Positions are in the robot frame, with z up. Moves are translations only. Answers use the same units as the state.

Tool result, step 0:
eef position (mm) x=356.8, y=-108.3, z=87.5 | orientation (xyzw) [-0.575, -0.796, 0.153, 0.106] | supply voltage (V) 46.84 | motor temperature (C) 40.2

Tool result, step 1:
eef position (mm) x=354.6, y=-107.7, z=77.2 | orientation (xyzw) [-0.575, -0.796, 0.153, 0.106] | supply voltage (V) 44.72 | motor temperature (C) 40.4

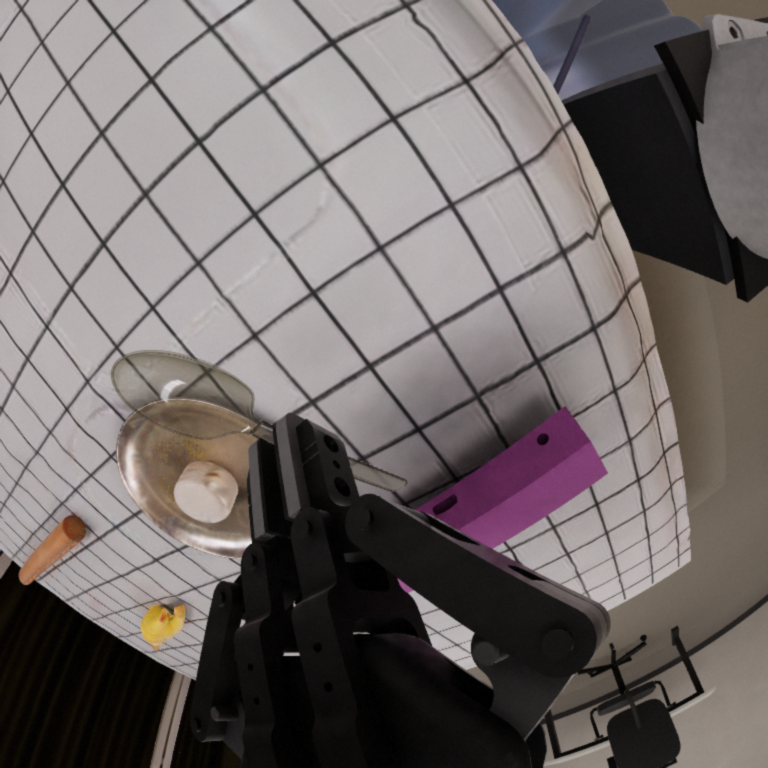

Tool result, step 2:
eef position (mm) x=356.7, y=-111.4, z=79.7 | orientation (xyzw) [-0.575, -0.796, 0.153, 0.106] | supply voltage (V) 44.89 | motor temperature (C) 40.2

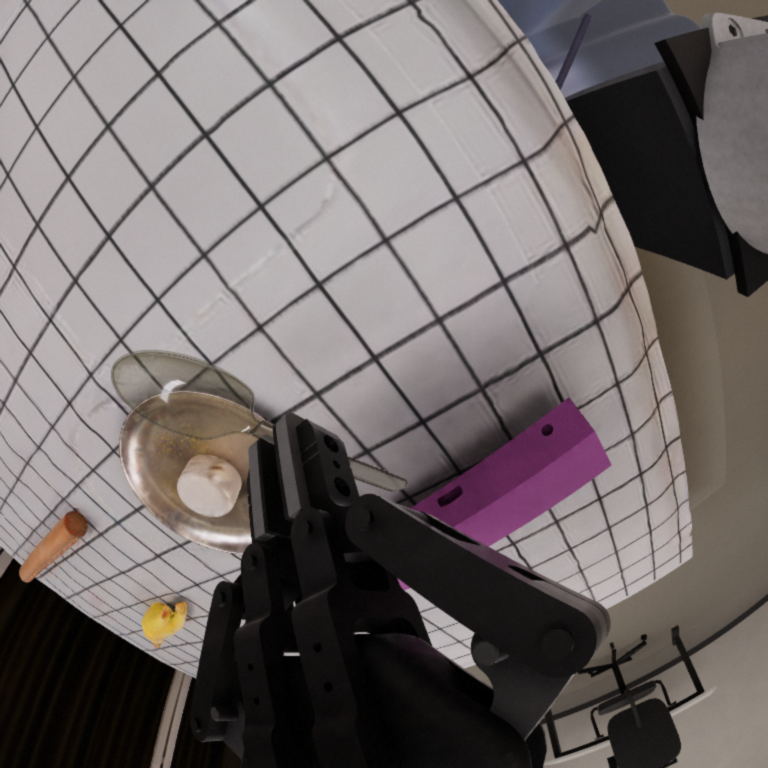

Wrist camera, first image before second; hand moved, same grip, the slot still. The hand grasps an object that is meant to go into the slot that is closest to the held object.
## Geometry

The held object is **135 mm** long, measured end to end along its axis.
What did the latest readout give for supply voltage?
44.89 V
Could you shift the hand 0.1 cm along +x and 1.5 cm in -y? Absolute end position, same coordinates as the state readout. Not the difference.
x=357.7, y=-126.4, z=79.7
